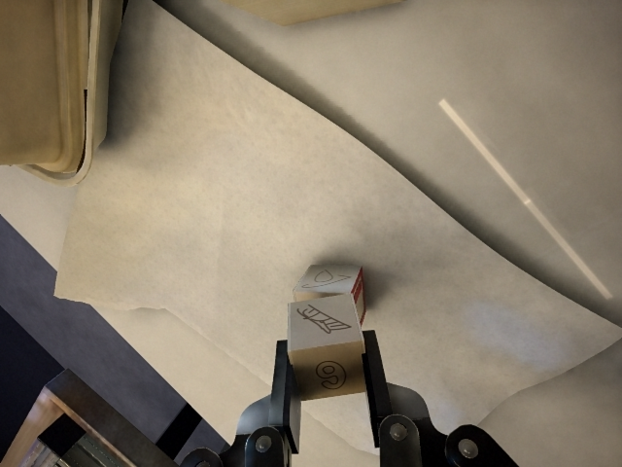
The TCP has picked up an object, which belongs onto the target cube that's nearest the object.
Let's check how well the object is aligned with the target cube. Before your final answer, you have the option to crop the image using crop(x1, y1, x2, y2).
crop(240, 230, 400, 390)
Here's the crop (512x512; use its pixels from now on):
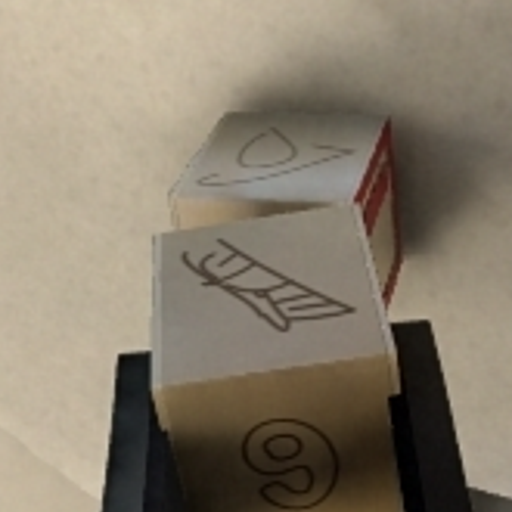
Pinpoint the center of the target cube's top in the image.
(269, 281)
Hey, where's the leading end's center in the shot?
(269, 295)
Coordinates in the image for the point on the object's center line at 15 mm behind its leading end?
(278, 369)
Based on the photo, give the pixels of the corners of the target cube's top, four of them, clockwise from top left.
(167, 193), (353, 203), (370, 369), (193, 350)
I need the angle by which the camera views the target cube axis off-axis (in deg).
39
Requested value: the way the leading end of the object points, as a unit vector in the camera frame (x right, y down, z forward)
[-0.05, -0.45, 0.89]
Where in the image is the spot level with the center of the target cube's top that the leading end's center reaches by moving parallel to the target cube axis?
(283, 265)
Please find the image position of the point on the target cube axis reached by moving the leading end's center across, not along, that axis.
(254, 311)
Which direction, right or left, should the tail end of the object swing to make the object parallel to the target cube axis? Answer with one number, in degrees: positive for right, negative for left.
-21
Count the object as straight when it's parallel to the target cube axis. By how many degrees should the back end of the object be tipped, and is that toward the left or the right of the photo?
21°, toward the left.
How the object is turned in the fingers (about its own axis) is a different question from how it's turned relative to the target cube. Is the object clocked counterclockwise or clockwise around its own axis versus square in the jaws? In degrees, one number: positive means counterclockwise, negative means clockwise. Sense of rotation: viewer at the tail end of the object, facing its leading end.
1
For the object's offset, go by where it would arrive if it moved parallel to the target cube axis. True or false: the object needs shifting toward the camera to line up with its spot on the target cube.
False
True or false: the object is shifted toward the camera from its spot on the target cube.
True
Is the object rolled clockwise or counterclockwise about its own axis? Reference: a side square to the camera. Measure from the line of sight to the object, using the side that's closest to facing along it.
counterclockwise
